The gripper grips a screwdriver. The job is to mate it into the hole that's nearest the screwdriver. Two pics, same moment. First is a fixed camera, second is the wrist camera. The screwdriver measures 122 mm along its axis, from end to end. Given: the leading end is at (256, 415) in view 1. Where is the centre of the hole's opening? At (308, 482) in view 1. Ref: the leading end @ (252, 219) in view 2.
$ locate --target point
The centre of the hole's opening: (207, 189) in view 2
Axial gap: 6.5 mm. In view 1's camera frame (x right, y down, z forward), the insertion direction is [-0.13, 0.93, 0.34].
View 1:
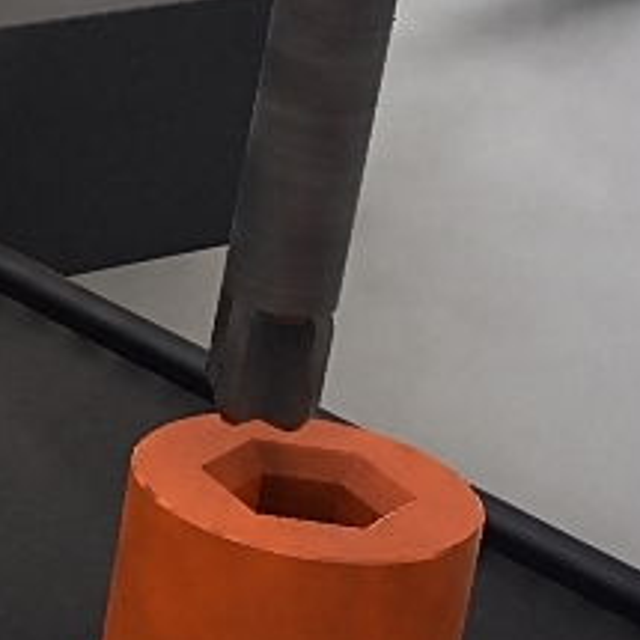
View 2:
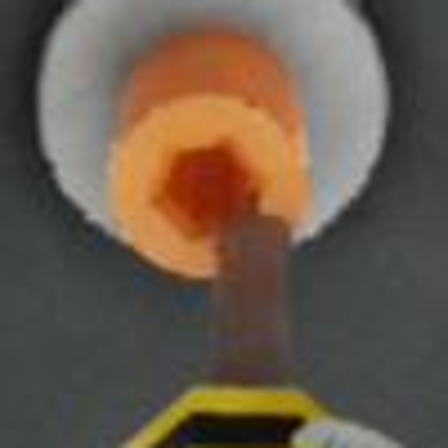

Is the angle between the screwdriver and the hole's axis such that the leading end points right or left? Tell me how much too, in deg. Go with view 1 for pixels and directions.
1° left
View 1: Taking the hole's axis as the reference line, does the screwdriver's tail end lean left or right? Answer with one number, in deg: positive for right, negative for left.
1
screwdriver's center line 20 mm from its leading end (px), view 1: (302, 172)
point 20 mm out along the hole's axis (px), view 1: (350, 246)
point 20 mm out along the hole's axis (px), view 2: (205, 251)
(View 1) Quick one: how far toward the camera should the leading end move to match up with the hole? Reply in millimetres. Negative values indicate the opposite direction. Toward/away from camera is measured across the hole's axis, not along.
-4.2
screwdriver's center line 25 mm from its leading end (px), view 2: (250, 304)
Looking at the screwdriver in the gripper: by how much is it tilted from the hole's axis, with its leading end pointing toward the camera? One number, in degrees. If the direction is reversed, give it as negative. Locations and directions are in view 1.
1
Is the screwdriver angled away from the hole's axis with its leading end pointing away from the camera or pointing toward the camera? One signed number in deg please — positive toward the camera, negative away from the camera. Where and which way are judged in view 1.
1
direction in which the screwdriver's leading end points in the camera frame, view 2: [0.08, -0.39, 0.92]
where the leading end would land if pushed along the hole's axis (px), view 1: (243, 492)
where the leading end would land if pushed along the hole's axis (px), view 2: (251, 200)
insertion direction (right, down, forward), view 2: [0.06, -0.39, 0.92]
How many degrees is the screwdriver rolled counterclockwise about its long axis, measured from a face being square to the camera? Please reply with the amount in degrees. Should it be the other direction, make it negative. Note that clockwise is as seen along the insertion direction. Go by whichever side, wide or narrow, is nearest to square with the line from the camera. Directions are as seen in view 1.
11
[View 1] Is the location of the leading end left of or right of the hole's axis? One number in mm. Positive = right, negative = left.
-4.8
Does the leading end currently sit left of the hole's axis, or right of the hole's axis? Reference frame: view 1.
left
